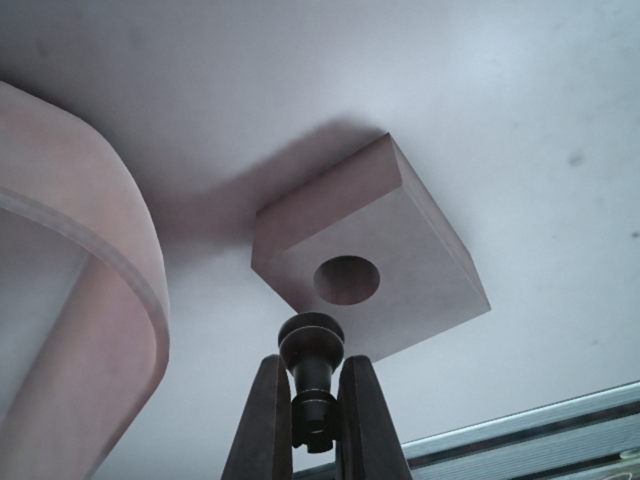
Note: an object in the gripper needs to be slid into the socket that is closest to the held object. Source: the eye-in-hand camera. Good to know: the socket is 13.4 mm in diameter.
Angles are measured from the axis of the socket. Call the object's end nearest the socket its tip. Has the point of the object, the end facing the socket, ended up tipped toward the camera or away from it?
Away from it
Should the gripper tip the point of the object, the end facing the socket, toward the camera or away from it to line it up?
Toward the camera
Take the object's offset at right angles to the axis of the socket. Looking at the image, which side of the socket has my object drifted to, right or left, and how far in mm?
Left, 7.5 mm
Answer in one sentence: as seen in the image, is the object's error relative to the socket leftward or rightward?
Its error is leftward.
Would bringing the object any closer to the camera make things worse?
No
